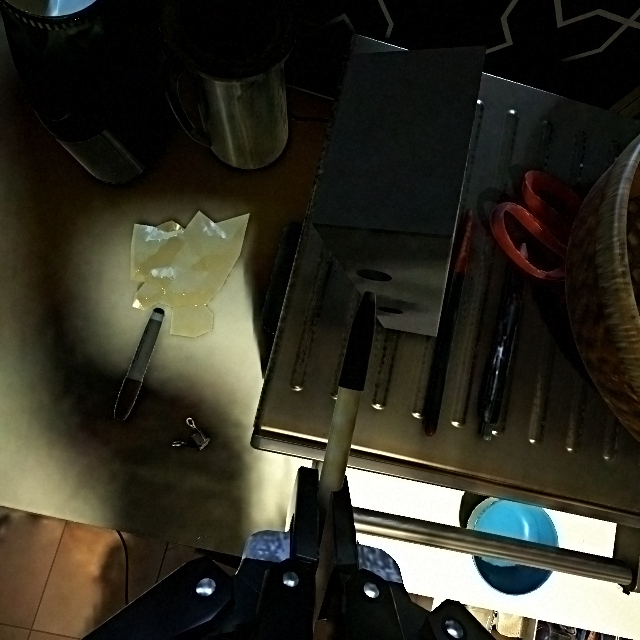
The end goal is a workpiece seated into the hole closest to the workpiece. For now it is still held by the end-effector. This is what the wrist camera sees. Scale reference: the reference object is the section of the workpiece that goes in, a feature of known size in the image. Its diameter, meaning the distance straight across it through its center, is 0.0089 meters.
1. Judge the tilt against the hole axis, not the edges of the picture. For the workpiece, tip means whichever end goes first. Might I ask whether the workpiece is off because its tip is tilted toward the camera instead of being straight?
Yes

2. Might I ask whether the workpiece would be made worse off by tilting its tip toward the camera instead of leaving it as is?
Yes
